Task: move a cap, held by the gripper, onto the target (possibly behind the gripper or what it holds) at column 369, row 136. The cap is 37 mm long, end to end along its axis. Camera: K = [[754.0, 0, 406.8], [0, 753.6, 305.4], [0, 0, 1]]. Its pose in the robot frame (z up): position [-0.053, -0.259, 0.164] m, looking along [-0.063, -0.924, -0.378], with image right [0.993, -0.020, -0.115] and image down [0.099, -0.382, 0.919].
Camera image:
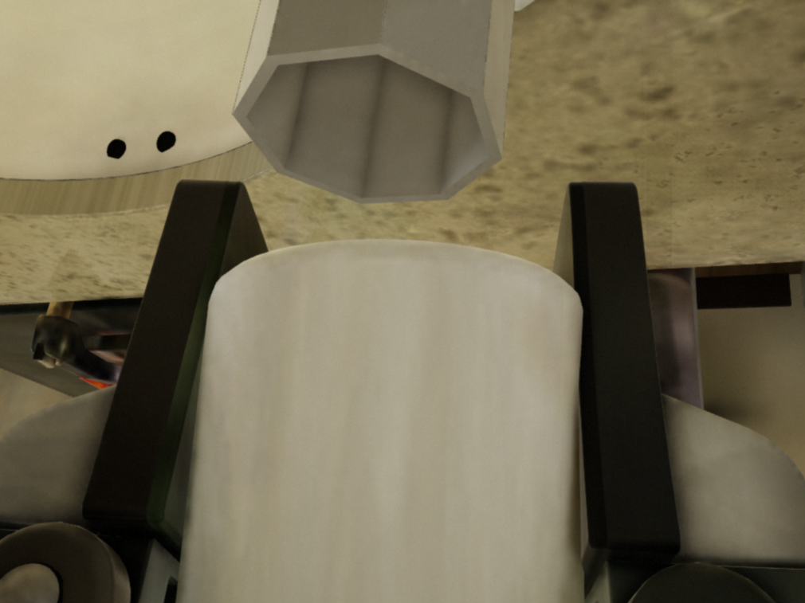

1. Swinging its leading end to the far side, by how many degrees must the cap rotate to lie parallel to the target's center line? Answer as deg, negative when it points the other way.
+5.8

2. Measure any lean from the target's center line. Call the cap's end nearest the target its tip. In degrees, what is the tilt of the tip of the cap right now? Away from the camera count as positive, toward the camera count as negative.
-5.8°

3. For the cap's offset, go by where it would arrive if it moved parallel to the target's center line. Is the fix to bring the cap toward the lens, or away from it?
Away from the lens, 3 mm.

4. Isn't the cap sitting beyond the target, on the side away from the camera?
No

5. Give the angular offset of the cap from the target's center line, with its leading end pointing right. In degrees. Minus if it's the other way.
-5.5

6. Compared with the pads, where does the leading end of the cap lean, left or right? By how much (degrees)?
1.0° left

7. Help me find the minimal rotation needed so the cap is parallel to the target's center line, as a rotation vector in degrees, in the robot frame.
[-6, -5, 0]

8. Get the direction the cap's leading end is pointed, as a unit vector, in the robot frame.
[-0.08, 0.11, -0.99]

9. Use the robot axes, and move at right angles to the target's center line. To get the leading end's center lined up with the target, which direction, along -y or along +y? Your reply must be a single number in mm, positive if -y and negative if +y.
+2

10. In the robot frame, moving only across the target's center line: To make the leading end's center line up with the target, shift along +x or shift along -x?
-x

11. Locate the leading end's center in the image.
(398, 295)

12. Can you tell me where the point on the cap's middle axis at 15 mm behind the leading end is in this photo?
(393, 449)

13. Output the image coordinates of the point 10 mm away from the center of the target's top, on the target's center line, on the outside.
(356, 215)

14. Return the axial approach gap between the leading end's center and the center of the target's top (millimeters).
20

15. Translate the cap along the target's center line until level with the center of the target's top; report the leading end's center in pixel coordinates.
(420, 129)

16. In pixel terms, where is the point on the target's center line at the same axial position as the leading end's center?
(343, 297)

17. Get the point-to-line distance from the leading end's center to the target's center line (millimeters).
6
